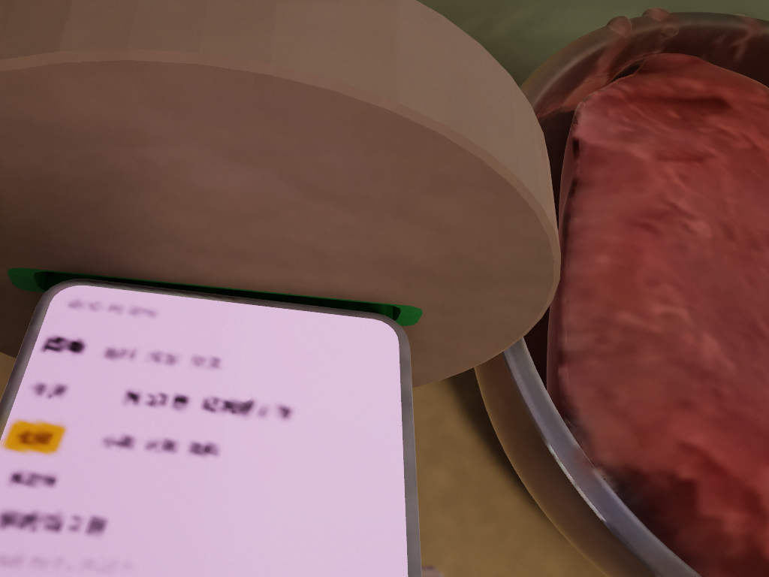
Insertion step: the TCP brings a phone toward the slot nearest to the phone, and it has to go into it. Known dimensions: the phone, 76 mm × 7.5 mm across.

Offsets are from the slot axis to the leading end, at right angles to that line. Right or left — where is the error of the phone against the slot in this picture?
Right
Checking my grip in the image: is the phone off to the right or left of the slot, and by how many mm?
Right, 2 mm
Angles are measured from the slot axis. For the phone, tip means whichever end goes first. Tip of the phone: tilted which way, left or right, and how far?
2° to the right
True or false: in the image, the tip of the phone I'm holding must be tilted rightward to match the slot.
False
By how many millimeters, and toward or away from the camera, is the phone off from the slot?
2 mm toward the camera.
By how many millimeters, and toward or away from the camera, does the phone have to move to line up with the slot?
2 mm away from the camera.
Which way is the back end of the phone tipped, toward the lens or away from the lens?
Toward the lens
